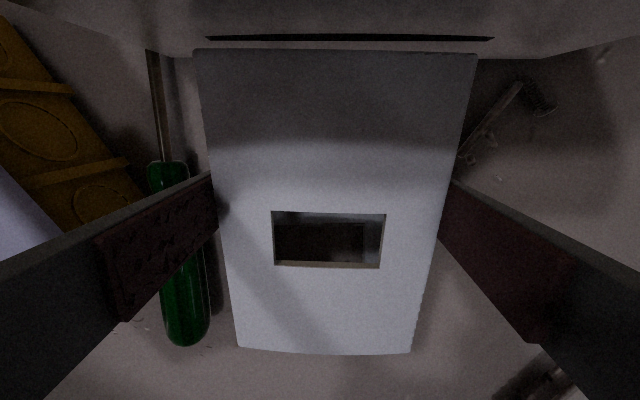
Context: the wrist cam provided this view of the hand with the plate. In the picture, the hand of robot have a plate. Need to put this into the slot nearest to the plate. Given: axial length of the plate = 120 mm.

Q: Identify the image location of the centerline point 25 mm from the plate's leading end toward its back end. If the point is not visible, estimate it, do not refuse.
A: (330, 141)
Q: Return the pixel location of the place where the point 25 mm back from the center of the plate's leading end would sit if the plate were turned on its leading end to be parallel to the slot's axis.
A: (331, 142)
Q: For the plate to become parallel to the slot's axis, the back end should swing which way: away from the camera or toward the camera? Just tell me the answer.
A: toward
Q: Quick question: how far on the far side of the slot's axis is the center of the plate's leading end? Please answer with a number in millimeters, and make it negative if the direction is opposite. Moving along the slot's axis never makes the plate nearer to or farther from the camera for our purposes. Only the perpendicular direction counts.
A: -2.4
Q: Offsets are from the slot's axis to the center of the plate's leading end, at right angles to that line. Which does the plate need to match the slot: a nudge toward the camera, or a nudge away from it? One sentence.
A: It needs a nudge away from the camera.
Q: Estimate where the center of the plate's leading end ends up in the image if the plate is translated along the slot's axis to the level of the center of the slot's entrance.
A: (334, 35)
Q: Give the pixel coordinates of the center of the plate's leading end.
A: (334, 50)
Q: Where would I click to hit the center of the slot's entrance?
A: (347, 37)
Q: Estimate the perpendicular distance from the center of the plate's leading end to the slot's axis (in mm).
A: 4.4 mm
